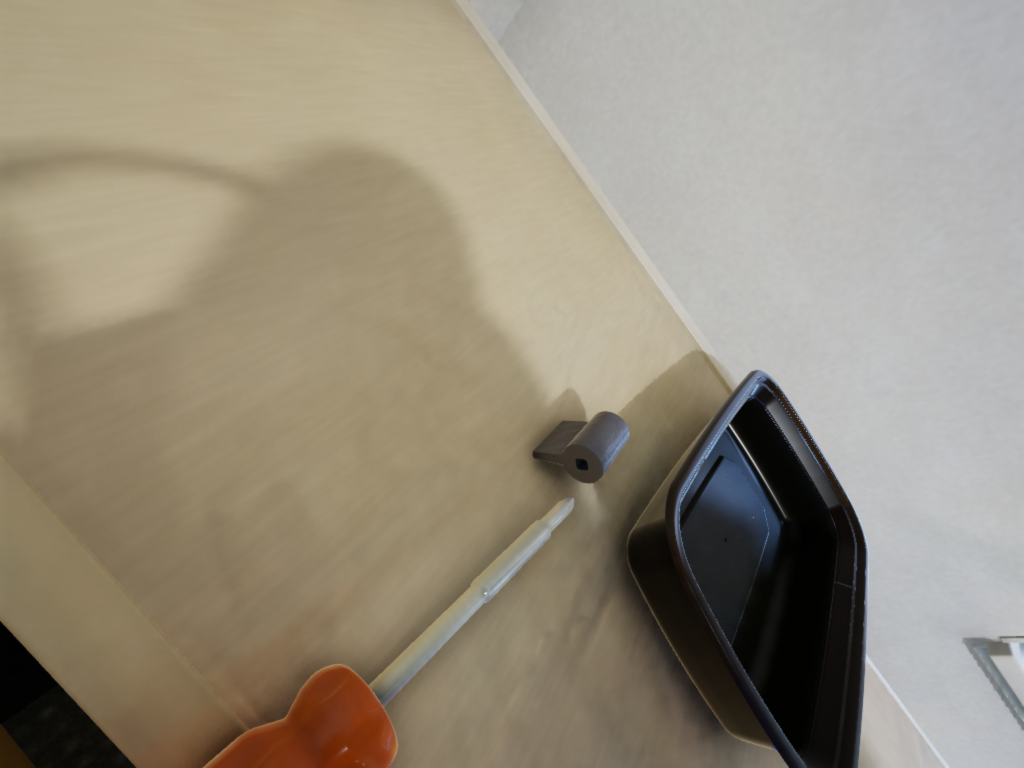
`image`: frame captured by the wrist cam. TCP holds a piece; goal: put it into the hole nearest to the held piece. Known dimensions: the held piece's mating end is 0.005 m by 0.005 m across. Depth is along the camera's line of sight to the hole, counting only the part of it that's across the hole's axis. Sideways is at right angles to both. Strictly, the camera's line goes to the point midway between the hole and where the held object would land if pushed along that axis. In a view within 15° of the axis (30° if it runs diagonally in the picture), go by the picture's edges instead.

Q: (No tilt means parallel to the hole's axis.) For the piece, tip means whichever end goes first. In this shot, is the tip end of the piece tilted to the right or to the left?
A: It's tilted to the right.
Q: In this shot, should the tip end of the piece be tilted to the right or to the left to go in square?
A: It should be tilted to the left.
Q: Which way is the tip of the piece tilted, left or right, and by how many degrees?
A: Right, 5.8 degrees
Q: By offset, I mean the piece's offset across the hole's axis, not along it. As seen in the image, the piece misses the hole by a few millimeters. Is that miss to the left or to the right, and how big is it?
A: To the right, 5.7 mm
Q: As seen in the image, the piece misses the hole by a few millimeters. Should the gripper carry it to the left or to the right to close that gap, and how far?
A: To the left, 5.7 mm
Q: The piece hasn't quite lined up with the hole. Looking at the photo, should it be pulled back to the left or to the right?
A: It should be pulled back to the left.
